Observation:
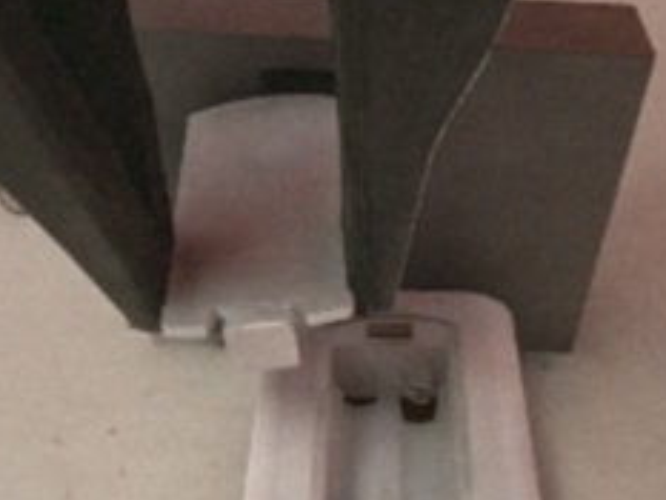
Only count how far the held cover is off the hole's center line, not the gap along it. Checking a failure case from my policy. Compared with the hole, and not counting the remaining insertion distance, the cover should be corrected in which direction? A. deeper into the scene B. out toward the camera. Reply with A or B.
B
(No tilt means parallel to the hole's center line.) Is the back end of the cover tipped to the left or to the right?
right
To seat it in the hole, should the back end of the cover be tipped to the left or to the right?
left
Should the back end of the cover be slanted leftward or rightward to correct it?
It should be slanted leftward.
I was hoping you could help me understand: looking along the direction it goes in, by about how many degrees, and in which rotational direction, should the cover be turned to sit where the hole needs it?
8° clockwise
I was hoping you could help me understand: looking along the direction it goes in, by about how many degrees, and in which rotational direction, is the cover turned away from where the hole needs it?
8° counterclockwise
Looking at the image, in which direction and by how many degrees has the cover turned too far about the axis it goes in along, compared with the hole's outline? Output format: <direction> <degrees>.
counterclockwise 8
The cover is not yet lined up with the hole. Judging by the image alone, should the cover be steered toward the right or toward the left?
Toward the right
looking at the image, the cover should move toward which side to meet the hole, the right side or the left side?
the right side
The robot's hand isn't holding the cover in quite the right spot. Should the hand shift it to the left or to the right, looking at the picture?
It should shift it to the right.
